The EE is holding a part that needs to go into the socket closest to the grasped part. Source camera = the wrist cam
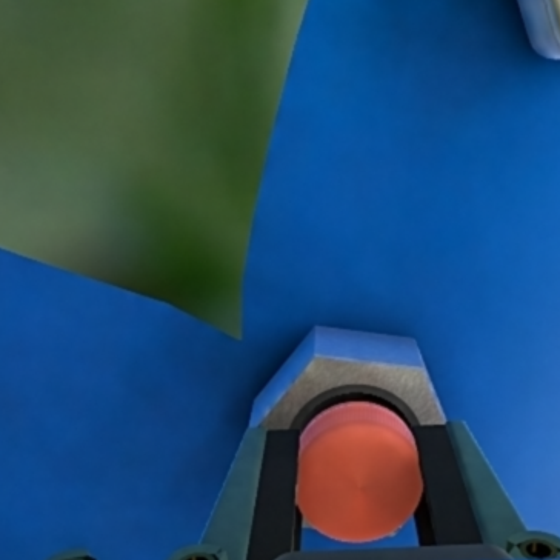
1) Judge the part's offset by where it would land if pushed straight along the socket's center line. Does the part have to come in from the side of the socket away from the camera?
No
